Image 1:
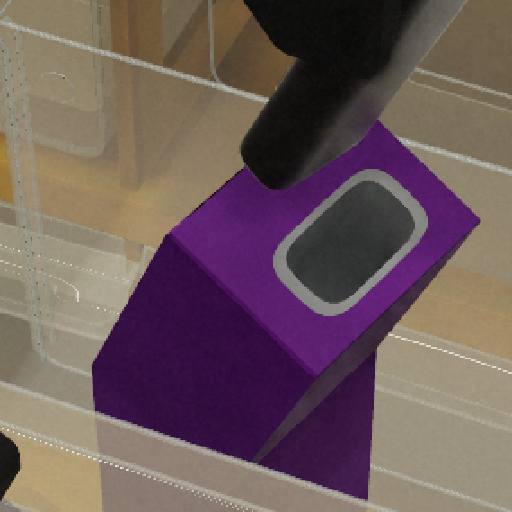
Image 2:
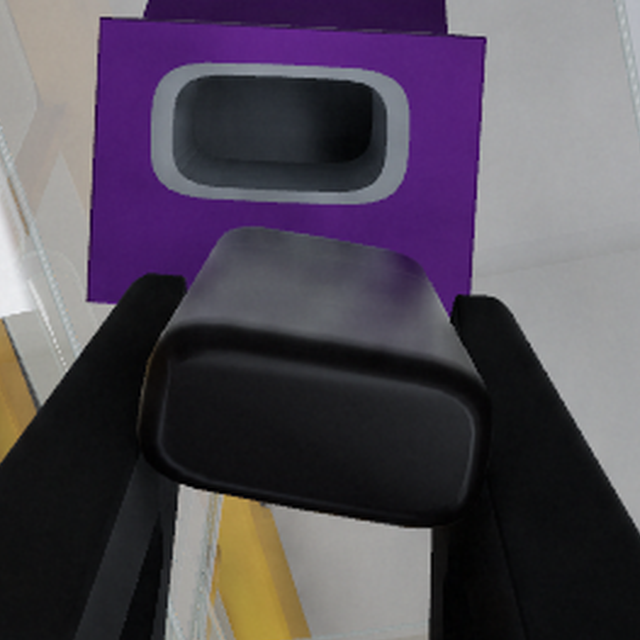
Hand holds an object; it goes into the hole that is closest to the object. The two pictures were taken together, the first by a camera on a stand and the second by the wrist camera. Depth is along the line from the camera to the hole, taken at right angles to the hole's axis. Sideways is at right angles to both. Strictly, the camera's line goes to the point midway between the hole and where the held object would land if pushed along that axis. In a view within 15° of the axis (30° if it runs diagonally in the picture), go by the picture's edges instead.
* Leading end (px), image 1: (300, 142)
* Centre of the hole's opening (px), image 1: (351, 241)
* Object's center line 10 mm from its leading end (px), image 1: (327, 104)
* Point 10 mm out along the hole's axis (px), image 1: (376, 206)
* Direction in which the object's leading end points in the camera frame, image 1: [-0.35, 0.36, 0.87]
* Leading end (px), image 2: (316, 288)
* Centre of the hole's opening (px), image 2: (279, 133)
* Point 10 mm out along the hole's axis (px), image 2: (277, 141)
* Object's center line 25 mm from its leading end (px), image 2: (316, 332)
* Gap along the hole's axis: 14 mm
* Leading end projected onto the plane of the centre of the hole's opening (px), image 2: (315, 264)
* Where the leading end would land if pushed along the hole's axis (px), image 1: (267, 195)
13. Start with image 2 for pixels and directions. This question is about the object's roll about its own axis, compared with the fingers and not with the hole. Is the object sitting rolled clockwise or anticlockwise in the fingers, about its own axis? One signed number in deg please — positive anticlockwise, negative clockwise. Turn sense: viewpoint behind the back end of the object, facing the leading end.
-7
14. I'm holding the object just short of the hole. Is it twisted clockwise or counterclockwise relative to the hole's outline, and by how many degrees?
Clockwise, 7 degrees.
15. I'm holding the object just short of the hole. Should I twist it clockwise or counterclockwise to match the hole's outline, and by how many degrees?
Counterclockwise, 7 degrees.
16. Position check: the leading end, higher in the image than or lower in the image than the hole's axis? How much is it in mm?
Lower, 12 mm
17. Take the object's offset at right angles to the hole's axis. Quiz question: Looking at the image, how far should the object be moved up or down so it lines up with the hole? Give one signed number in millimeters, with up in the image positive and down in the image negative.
+12 mm
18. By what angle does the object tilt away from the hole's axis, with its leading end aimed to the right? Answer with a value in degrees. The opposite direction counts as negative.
1
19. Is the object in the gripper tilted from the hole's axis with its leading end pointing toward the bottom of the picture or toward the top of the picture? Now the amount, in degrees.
Down, 2°
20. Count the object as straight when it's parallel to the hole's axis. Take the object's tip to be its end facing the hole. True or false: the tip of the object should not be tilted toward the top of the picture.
False
